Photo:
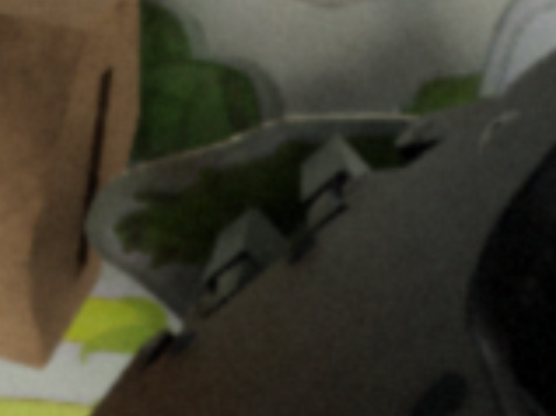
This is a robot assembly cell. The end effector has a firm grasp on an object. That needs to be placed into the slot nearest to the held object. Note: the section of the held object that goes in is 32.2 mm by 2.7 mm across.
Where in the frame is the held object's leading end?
(88, 215)

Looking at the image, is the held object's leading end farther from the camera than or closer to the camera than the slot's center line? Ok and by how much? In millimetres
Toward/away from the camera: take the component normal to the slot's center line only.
Hard to tell from this view: probably between 6.0 mm closer and 6.0 mm farther. A closer look or another angle would help.

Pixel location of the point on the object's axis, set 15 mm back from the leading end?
(179, 234)

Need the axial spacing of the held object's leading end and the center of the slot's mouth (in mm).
0.8

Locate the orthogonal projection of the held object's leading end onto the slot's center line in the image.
(98, 177)

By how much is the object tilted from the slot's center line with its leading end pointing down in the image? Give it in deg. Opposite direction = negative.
+1

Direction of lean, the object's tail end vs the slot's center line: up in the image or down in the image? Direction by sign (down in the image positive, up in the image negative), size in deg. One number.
-1

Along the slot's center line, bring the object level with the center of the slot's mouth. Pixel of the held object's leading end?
(83, 214)

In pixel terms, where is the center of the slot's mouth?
(93, 176)

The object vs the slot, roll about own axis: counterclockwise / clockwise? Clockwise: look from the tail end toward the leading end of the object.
Clockwise

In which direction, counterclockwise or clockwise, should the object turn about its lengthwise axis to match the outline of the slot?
Counterclockwise

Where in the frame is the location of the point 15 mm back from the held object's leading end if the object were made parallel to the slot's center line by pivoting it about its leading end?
(179, 236)

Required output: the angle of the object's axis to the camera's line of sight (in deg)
78

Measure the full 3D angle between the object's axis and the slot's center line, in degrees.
1
